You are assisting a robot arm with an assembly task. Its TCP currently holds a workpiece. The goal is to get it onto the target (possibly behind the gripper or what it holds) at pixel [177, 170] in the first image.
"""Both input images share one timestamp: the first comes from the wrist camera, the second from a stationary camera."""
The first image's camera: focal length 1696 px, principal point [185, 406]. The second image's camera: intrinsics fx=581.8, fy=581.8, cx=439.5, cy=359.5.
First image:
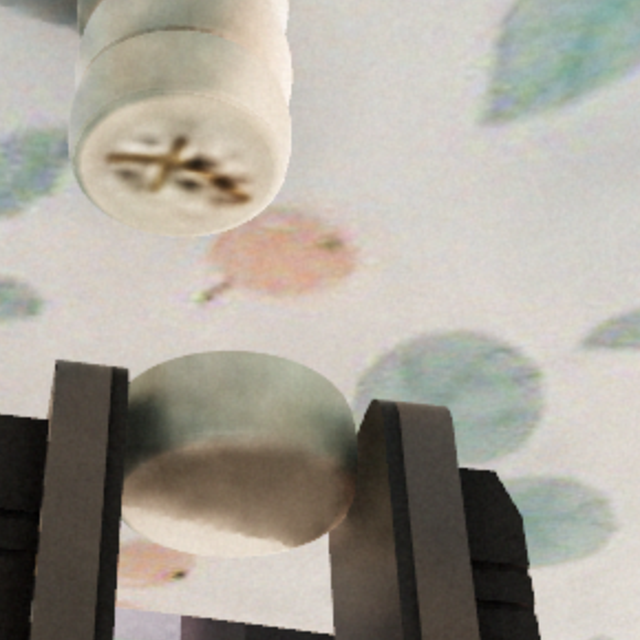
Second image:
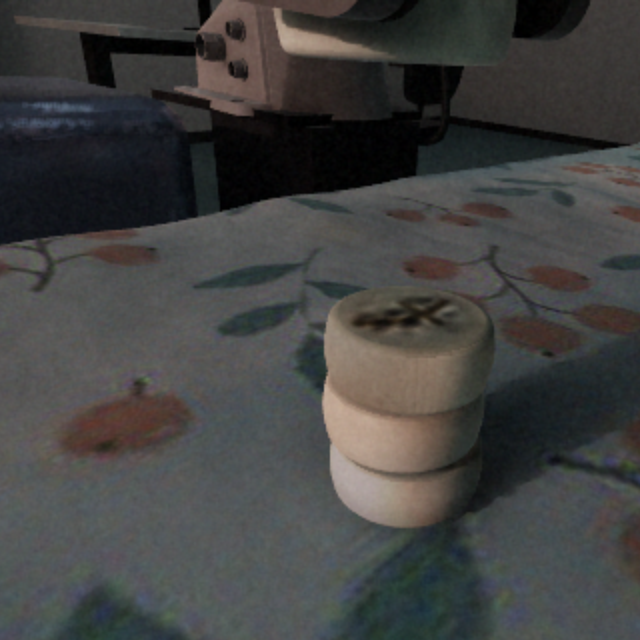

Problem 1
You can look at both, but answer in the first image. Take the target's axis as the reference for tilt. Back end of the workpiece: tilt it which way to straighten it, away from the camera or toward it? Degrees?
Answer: Toward the camera, 2°

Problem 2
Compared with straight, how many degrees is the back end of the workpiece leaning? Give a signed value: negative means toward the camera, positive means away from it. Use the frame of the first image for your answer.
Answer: +2°

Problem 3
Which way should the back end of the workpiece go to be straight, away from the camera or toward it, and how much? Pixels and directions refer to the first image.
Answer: Toward the camera, 2 degrees.

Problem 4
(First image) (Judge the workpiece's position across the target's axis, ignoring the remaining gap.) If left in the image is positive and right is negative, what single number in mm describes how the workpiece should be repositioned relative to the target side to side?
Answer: +6.7 mm

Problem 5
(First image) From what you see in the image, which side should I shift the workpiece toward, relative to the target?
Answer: The left
